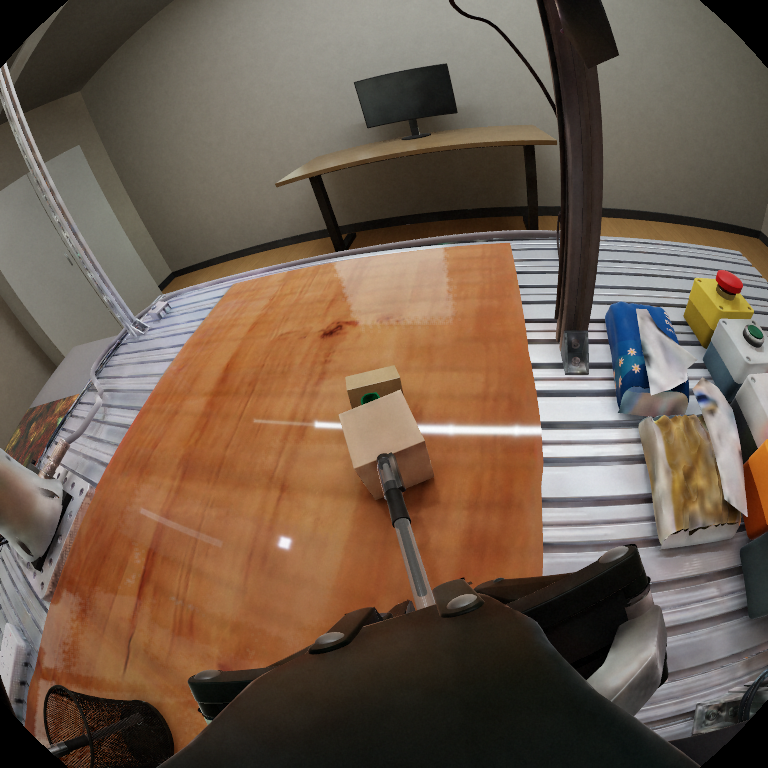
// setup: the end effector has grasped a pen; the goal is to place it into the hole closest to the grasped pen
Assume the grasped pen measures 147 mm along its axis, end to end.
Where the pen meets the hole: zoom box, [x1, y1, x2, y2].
[290, 370, 460, 540]
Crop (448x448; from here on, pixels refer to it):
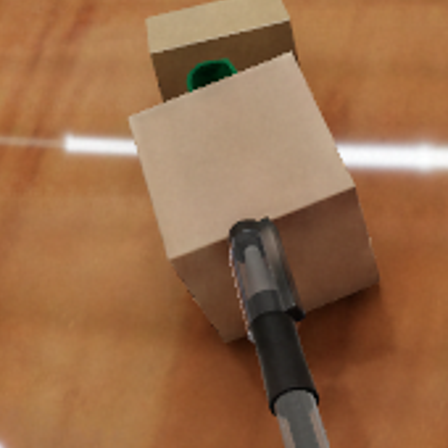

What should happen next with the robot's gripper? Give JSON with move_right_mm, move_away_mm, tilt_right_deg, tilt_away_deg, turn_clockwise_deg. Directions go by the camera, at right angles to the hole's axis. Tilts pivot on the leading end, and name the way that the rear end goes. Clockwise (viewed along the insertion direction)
{"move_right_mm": -0.1, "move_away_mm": -0.1, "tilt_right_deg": -1, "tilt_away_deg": 0, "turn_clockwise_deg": 0}

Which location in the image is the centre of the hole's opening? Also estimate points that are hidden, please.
(212, 79)

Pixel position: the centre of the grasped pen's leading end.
(250, 231)

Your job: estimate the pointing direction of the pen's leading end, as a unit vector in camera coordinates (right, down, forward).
[-0.16, -0.41, 0.90]

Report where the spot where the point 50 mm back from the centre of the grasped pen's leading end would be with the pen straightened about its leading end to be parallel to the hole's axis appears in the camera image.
(281, 352)
